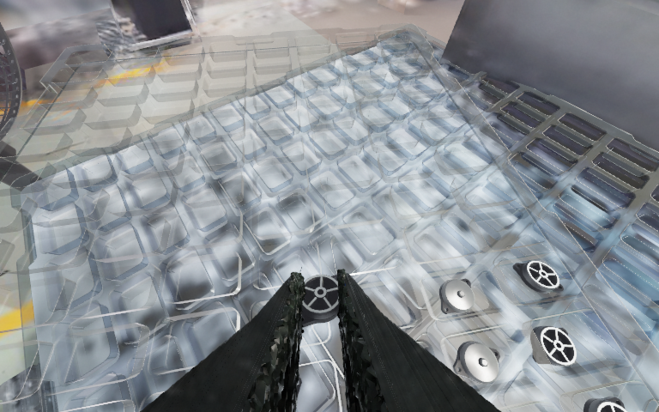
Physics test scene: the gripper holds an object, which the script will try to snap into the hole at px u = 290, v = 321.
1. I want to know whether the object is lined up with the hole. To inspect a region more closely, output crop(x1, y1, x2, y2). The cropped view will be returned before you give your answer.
crop(200, 152, 460, 412)
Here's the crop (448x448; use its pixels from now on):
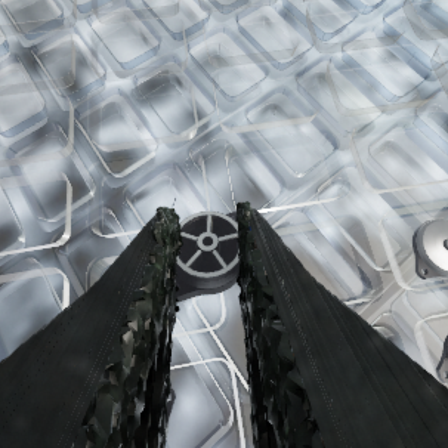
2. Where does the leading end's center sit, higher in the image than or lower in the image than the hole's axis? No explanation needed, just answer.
higher
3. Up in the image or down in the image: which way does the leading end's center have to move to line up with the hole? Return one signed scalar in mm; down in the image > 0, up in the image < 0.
5.5
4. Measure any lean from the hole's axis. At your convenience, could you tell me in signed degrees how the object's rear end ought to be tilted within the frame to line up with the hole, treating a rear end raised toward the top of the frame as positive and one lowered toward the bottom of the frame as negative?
-22°
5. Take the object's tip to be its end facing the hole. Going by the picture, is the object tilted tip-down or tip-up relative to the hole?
tip-down
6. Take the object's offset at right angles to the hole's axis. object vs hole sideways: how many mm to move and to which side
17.1 mm, left
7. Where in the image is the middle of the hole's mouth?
(156,292)
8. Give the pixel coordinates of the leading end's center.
(208,256)
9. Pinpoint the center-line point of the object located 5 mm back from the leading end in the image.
(207,245)
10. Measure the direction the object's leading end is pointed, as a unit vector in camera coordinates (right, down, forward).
[0.01, 0.79, 0.61]
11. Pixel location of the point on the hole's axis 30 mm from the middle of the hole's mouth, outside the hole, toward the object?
(140,282)
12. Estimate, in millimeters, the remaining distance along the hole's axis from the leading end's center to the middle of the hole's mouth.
Can't tell exactly when looking along the axis: roughly 26 to 41 mm. A side view would settle it.
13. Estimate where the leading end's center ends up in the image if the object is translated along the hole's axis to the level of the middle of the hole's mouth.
(210,273)
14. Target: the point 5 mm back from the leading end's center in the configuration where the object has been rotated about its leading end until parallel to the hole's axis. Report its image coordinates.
(208,253)
